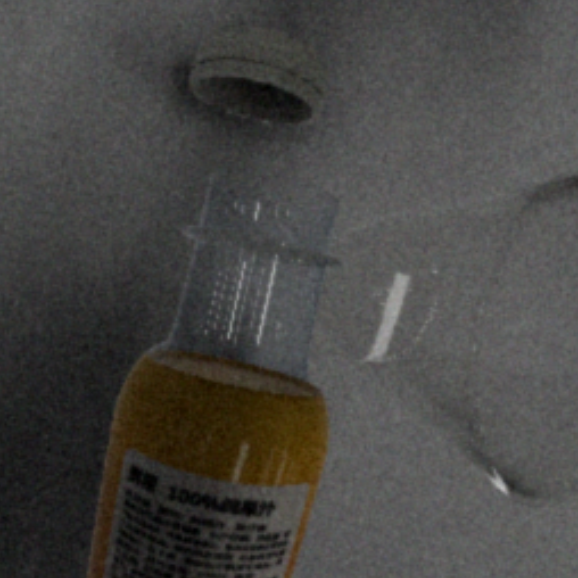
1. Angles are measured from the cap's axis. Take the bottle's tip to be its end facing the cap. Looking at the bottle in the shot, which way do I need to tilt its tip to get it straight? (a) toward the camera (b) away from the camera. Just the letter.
a
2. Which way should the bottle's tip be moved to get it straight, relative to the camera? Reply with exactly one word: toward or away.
toward
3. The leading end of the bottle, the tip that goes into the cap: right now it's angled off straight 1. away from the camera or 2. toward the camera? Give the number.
1
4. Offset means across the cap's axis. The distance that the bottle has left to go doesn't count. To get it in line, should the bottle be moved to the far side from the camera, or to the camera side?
To the far side from the camera, 17.4 mm.
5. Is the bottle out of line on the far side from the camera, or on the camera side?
On the camera side, 17.4 mm.
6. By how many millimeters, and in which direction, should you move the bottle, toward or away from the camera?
17.4 mm away from the camera
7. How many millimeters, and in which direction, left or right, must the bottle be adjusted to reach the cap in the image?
10.9 mm, left
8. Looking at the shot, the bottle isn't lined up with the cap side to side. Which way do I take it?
Left
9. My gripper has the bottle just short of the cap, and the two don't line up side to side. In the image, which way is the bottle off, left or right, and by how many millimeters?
Right, 10.9 mm
